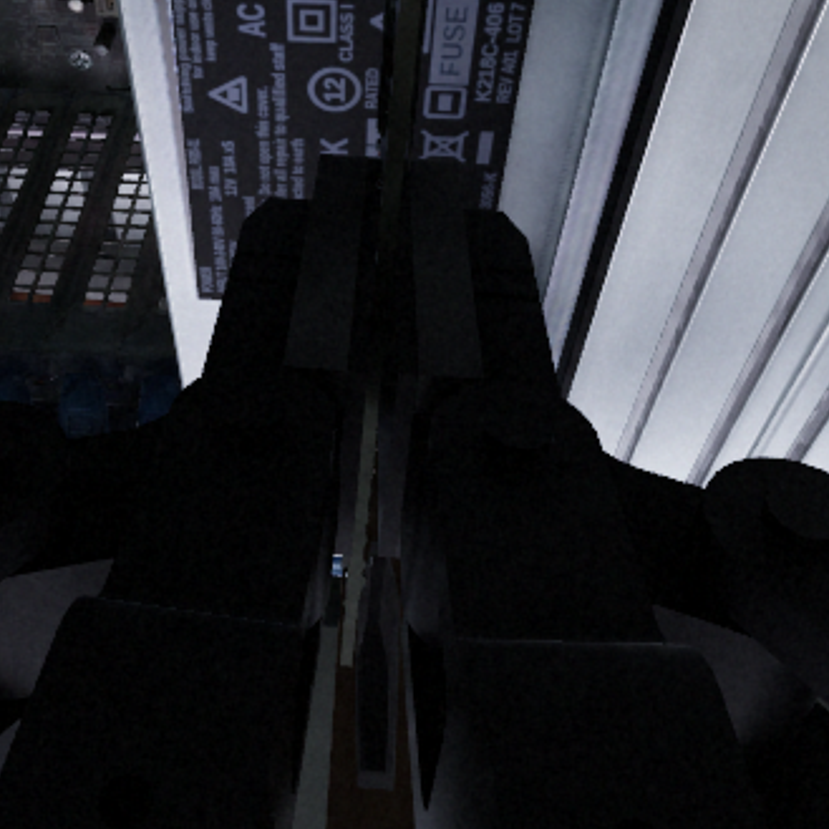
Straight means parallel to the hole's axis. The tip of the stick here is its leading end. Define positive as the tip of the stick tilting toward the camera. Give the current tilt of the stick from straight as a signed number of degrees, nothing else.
6.3
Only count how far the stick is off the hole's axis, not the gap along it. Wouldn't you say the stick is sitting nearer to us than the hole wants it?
No
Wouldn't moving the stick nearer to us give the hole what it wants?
Yes
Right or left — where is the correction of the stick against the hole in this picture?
Right
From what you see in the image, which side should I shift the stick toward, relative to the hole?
The right
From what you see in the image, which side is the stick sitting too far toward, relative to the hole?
The left
